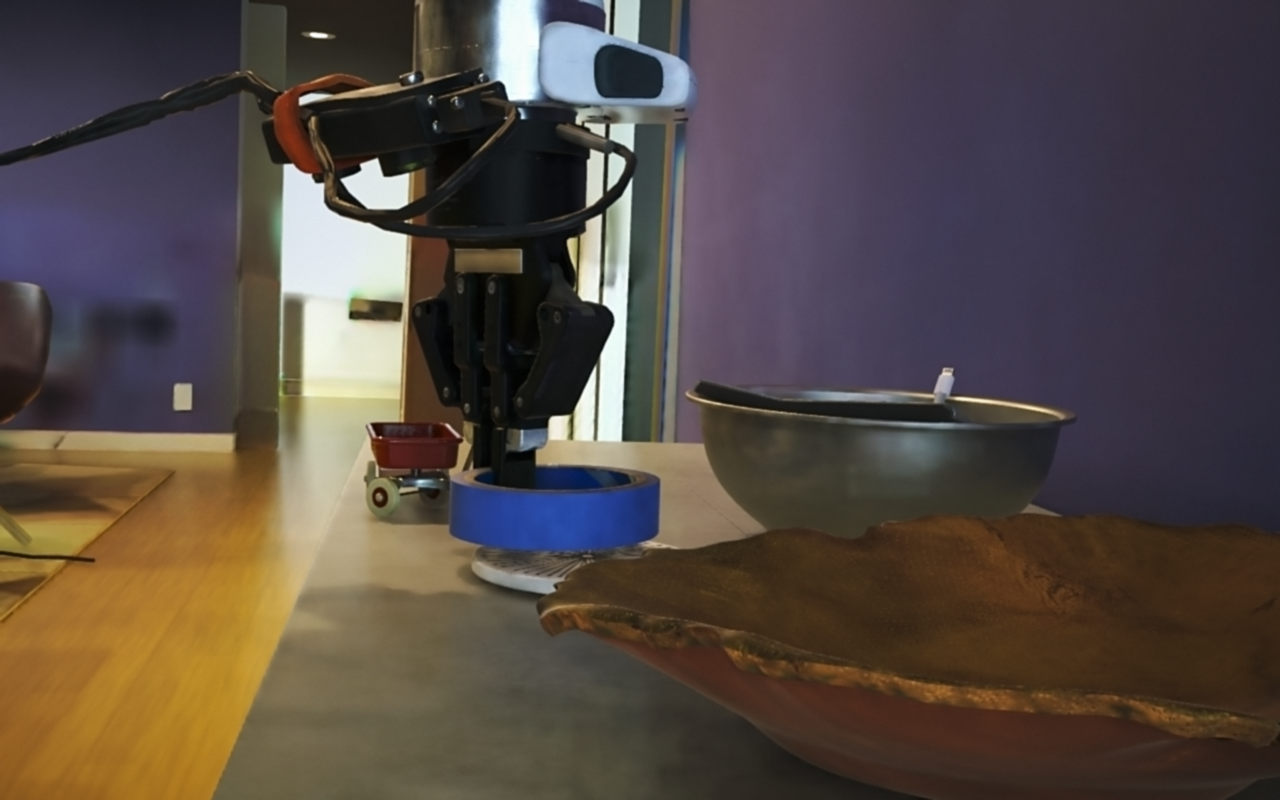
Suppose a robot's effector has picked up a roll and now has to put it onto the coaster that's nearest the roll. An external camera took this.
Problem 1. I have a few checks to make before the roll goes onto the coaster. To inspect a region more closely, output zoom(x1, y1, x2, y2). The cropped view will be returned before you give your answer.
zoom(270, 260, 800, 790)
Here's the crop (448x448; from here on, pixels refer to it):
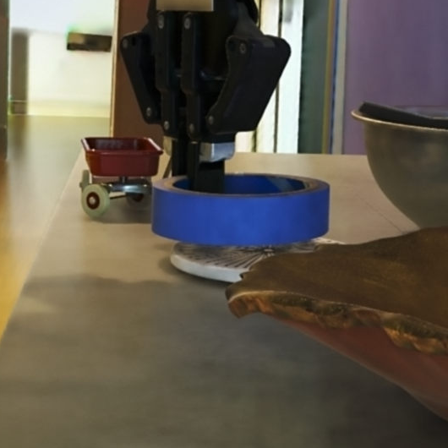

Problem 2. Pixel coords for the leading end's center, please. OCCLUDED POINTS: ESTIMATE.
(240, 228)

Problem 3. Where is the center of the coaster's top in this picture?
(269, 250)

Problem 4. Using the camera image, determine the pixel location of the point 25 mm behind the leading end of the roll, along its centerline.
(241, 182)

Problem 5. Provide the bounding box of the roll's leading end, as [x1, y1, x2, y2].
[151, 213, 328, 245]

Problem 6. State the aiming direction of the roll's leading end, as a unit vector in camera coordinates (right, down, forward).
[-0.01, 1.00, 0.08]

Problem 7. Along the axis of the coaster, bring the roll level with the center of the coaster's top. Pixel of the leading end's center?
(240, 246)

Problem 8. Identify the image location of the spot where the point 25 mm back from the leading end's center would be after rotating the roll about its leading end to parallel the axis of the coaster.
(242, 182)

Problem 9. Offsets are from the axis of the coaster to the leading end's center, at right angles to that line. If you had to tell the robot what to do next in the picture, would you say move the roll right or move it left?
I'd say move it right.

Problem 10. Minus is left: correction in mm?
15.6 mm

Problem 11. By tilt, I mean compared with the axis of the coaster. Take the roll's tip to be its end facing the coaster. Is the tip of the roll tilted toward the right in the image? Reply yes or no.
yes

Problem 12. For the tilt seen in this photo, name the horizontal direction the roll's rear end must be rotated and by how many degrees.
Right, 1.7°

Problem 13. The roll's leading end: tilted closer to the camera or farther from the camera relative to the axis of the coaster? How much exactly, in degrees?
Farther, 0.1 degrees

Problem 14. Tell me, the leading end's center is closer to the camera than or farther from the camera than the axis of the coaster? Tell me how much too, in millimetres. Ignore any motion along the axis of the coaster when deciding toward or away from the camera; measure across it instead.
Hard to tell from this view: somewhere between 2.0 mm closer and 10.0 mm farther. A closer look or another angle would help.

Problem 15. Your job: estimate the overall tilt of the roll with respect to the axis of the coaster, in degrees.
1.8 degrees
